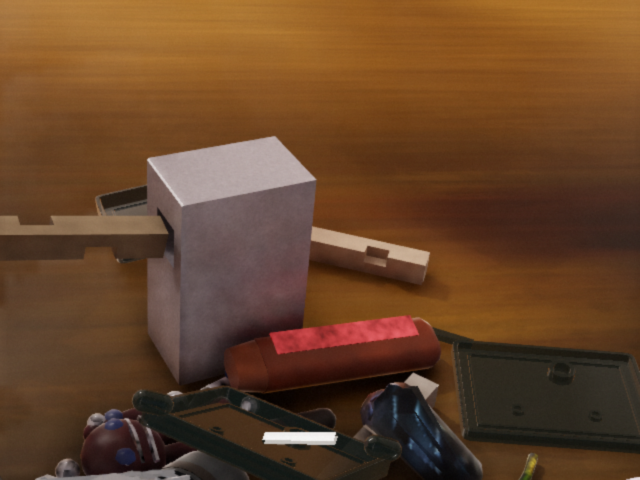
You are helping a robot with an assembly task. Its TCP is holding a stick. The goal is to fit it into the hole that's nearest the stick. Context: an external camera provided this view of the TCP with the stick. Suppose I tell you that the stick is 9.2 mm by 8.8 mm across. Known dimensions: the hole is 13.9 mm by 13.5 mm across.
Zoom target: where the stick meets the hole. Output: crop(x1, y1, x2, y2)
crop(70, 150, 230, 310)
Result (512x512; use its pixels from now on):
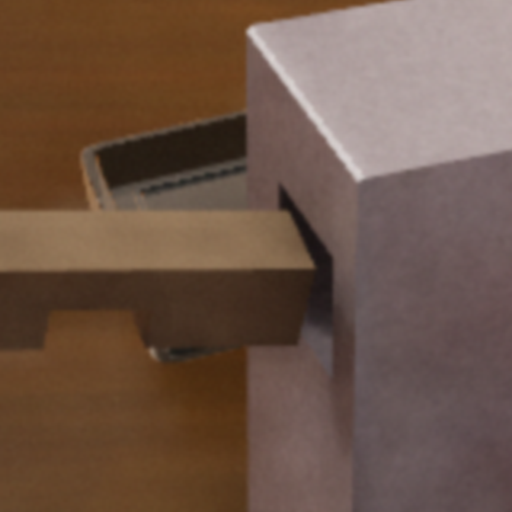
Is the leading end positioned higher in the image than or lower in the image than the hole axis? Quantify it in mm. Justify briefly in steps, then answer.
Leading end at (293, 278), hole at (305, 279)
Gap along the axis ≈ 2.1 mm
Pushed straight in, it lands at (314, 273)
Its miss has a component of 4.2 px toward the top of the picture
Scale that way ≈ 10.71 px/mm
Offset = 4.2 / 10.71 = 0.4 mm
Answer: 0.4 mm higher
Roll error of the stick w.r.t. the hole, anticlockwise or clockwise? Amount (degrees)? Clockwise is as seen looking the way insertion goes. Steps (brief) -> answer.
Across its leading end, its midline runs from (284, 316) to (302, 239)
Matched to the hole, that would run from (285, 318) to (301, 237)
So it's rolled about 4° clockwise
Answer: 4° clockwise
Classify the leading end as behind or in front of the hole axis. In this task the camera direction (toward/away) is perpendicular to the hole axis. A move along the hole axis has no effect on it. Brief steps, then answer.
Leading end at (293, 278), hole at (305, 279)
Gap along the axis ≈ 2.1 mm
Pushed straight in, it lands at (314, 273)
Its miss has a component of 9.7 px toward the viewer
Scale that way ≈ 3.26 px/mm
Offset = 9.7 / 3.26 = 3.0 mm
Answer: in front
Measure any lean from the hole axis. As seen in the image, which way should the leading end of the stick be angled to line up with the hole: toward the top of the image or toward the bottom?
top
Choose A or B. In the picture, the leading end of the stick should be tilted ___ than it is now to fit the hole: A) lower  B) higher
B
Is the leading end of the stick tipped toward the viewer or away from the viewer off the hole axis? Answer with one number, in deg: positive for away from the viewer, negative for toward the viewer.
2
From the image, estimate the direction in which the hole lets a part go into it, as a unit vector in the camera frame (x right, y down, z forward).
[0.88, -0.19, 0.43]
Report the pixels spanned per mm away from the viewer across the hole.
3.2
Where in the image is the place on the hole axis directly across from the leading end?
(284, 284)
